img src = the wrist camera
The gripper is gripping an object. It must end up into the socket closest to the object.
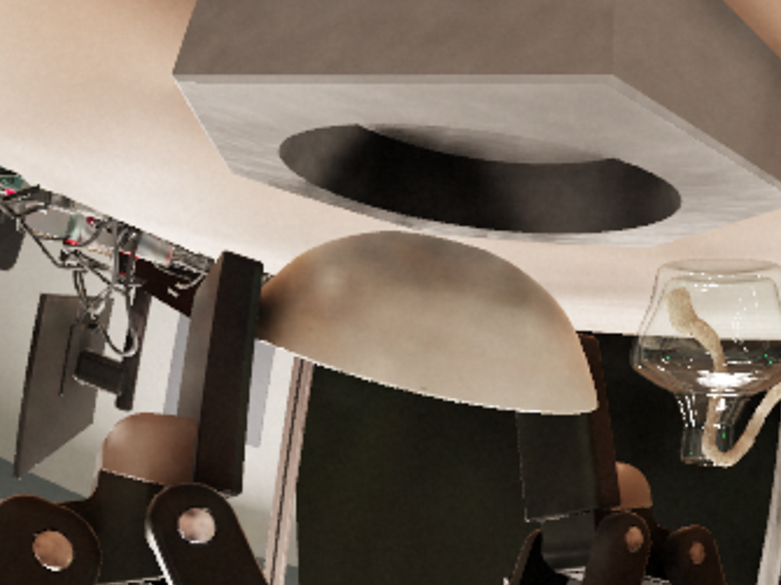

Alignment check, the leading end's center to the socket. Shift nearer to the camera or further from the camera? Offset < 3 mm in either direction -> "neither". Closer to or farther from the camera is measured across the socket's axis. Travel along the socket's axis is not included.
Nearer

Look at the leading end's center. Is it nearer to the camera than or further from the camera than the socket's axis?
Further

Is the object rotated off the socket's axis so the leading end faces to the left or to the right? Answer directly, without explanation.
Right

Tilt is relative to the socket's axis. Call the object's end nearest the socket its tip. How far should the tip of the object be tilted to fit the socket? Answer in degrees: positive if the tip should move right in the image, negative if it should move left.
-5°

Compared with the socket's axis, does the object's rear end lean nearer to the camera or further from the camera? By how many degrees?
1° further
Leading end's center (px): (444, 243)
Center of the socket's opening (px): (477, 194)
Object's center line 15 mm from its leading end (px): (425, 320)
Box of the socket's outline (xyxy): [278, 124, 681, 234]
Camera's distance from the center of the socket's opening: 10.1 cm
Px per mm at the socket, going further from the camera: 1.4
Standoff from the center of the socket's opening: 5.6 mm
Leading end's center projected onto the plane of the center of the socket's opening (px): (448, 214)
